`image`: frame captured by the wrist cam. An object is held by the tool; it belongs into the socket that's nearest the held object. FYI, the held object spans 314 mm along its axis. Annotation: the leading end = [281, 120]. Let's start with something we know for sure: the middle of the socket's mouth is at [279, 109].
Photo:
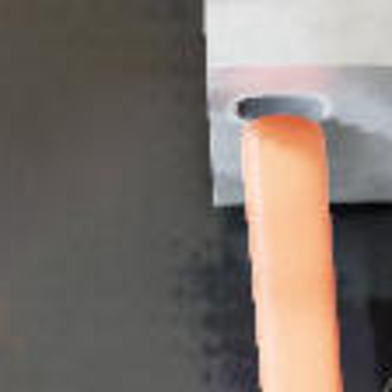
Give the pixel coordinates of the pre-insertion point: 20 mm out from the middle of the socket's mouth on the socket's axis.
[284, 189]
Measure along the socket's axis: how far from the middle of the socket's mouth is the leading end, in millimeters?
1.5 mm
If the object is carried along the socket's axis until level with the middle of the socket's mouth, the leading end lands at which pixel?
[280, 114]
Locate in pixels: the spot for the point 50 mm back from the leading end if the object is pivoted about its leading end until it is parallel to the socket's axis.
[294, 337]
